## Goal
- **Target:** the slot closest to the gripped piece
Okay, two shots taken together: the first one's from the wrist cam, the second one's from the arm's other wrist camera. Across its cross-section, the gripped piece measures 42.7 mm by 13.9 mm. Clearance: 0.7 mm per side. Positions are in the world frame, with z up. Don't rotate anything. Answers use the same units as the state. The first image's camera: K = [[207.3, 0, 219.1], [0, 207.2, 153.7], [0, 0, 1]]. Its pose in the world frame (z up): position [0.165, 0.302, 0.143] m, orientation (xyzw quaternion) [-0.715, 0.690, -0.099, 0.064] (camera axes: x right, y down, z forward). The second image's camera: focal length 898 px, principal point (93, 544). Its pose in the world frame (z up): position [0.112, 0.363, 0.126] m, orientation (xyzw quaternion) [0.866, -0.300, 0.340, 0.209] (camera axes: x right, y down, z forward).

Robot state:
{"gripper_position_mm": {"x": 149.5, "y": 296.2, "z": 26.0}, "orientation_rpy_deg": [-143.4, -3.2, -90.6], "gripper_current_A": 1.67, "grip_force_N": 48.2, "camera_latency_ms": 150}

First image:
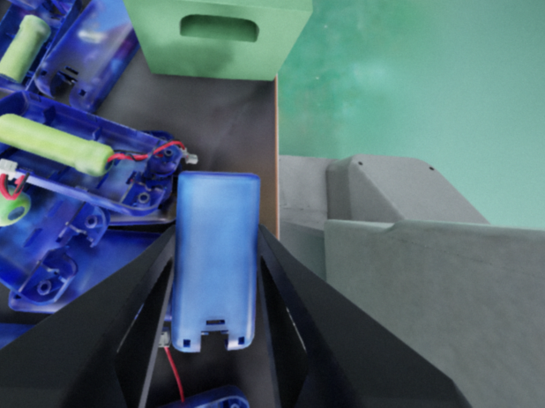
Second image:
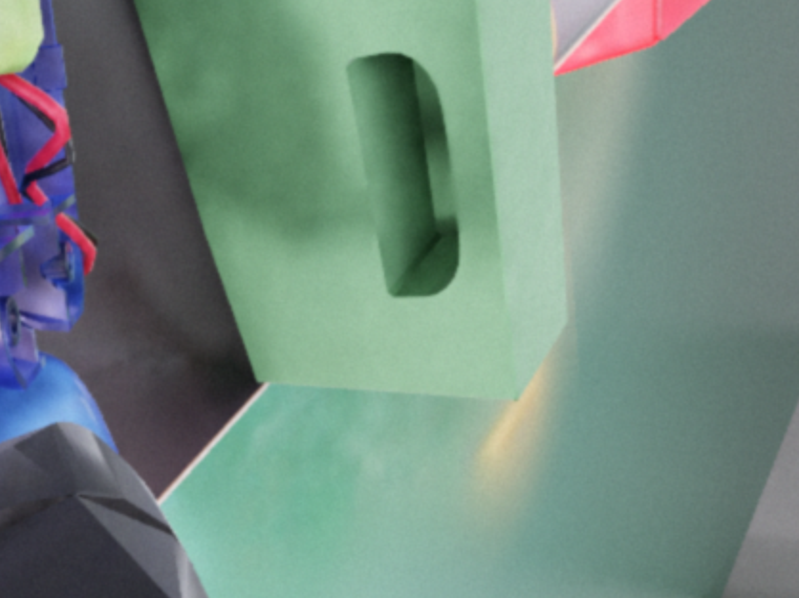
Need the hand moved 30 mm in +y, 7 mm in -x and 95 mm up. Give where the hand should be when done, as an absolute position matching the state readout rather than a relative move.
{"x": 142.5, "y": 326.2, "z": 121.0}
